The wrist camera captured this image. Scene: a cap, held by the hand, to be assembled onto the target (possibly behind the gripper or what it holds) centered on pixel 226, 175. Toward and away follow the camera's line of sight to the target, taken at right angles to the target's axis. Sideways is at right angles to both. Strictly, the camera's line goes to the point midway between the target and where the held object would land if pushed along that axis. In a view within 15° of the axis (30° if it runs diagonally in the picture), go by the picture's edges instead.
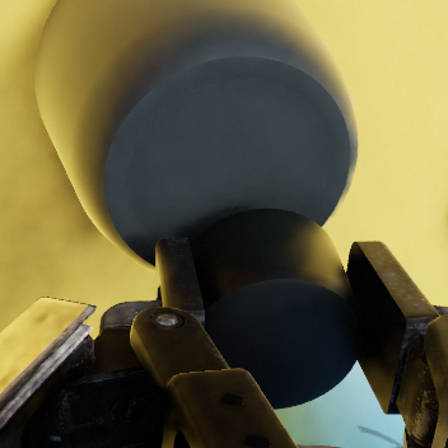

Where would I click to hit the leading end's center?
(257, 276)
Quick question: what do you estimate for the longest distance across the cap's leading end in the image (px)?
162 px
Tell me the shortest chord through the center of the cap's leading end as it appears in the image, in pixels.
127 px
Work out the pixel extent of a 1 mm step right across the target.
4.6
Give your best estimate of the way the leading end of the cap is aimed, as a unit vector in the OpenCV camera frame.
[0.04, -0.60, 0.80]
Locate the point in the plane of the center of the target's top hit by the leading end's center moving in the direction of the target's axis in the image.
(251, 263)
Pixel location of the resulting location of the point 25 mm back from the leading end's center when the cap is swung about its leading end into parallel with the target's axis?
(289, 341)
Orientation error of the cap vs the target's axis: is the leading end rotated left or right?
Right
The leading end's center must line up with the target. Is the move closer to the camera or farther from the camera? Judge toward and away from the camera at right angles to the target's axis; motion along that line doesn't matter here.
Closer
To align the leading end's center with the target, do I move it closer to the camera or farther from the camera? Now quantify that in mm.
Closer, 25.1 mm
